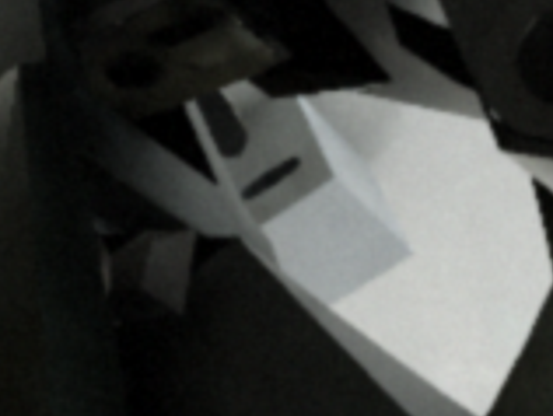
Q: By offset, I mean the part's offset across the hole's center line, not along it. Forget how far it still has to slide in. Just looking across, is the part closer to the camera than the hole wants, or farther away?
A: closer
